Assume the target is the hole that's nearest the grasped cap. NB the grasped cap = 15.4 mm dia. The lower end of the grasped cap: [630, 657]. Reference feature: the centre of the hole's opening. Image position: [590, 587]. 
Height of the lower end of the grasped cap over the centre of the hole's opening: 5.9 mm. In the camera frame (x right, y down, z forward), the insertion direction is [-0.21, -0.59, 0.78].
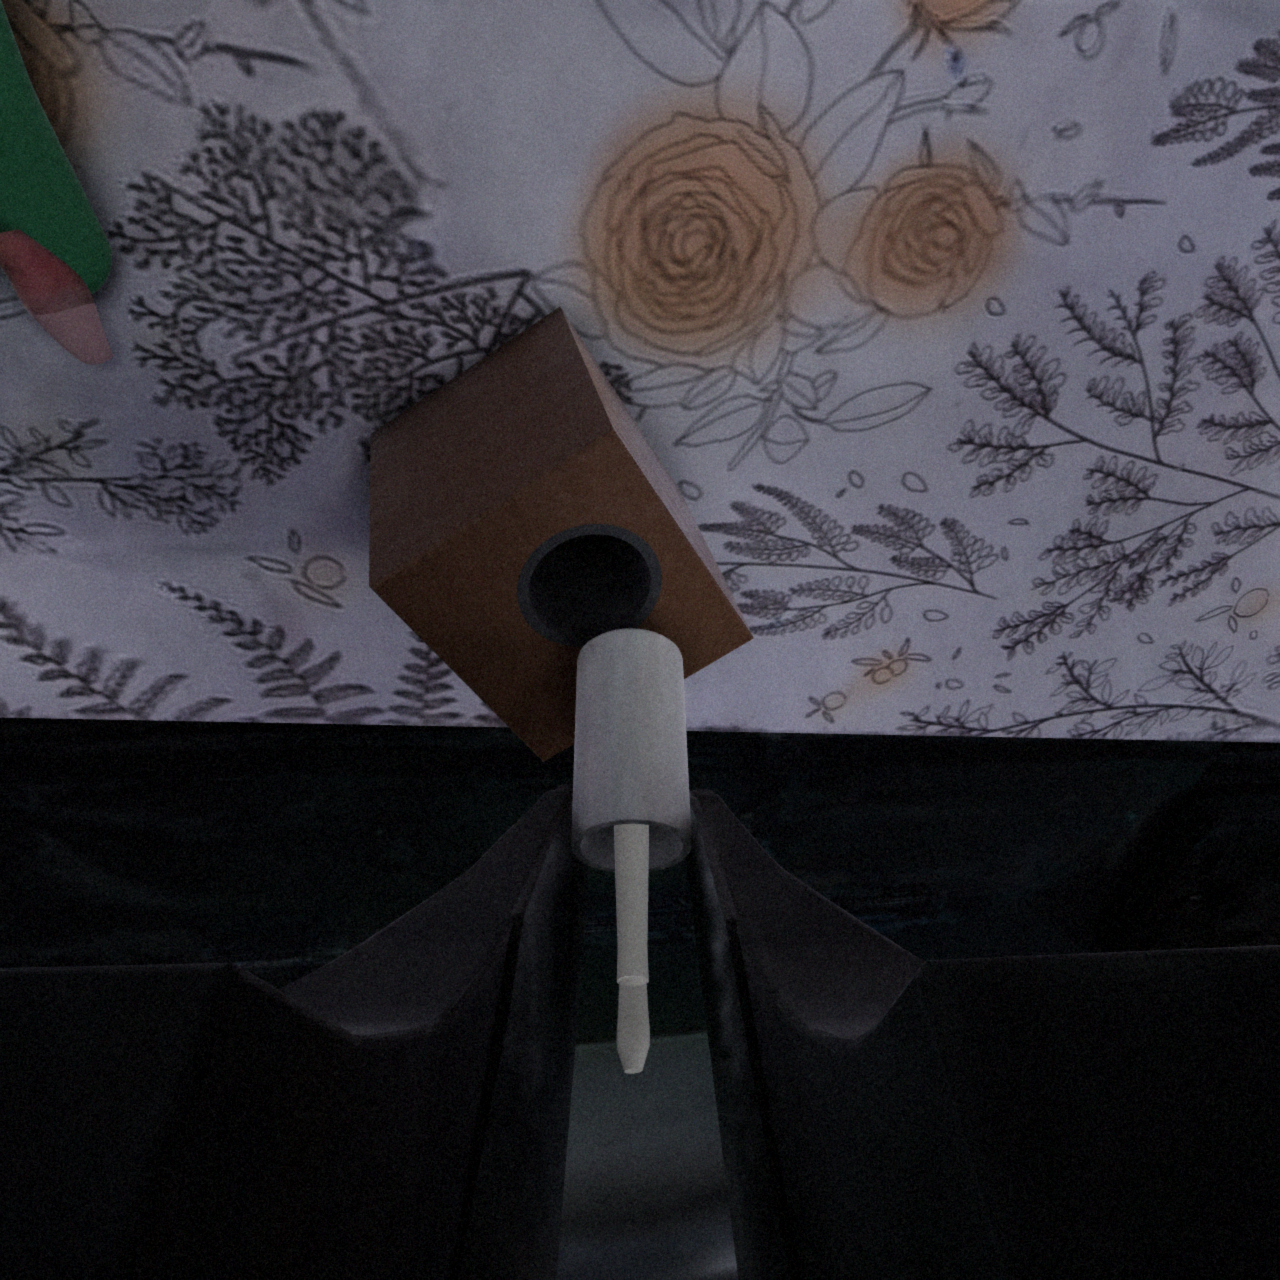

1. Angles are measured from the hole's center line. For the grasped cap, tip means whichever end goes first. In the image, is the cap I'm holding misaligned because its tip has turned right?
Yes

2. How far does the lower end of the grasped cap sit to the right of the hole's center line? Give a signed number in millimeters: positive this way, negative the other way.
+2

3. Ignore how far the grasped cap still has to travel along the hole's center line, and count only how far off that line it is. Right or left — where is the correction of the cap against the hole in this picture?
Left

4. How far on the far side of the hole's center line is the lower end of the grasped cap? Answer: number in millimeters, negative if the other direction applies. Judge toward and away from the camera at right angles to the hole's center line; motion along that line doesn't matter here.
+10

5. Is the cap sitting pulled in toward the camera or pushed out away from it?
Pushed out away from the camera, 10 mm.

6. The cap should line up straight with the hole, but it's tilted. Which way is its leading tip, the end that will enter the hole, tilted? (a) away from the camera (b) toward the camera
b

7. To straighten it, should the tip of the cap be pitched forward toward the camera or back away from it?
The tip should be pitched back away from the camera.
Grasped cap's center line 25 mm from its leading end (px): [631, 810]
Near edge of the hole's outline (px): [574, 537]
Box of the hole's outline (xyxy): [528, 534, 650, 637]
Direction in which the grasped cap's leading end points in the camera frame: [-0.01, -0.79, 0.62]
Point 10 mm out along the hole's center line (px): [602, 628]
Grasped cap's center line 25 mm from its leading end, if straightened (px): [668, 776]
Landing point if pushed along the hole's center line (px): [622, 634]
